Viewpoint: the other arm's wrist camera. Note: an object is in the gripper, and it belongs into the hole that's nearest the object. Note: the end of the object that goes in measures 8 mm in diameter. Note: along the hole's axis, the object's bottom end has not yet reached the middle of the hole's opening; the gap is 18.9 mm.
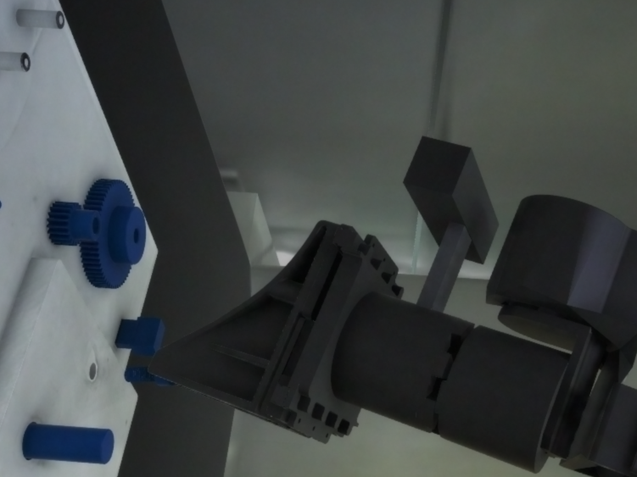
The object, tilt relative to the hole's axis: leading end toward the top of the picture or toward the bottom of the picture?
down
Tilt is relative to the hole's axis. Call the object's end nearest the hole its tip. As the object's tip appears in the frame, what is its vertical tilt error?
Tip tilted down
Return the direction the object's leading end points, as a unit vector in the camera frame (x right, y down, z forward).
[-0.94, 0.05, 0.35]
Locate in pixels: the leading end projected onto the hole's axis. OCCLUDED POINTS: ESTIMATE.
(127, 373)
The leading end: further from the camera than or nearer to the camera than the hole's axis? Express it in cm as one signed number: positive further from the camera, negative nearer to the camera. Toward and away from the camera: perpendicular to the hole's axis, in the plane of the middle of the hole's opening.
0.18
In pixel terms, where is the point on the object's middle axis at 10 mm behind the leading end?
(144, 374)
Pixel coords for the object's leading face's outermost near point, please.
(123, 374)
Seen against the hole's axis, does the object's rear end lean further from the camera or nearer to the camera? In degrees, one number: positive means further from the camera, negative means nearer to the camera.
-18
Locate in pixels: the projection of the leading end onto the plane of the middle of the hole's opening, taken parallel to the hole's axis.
(94, 372)
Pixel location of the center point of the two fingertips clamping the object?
(159, 363)
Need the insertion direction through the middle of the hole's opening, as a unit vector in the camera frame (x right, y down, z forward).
[-1.00, -0.07, 0.05]
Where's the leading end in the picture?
(128, 374)
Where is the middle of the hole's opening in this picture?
(93, 371)
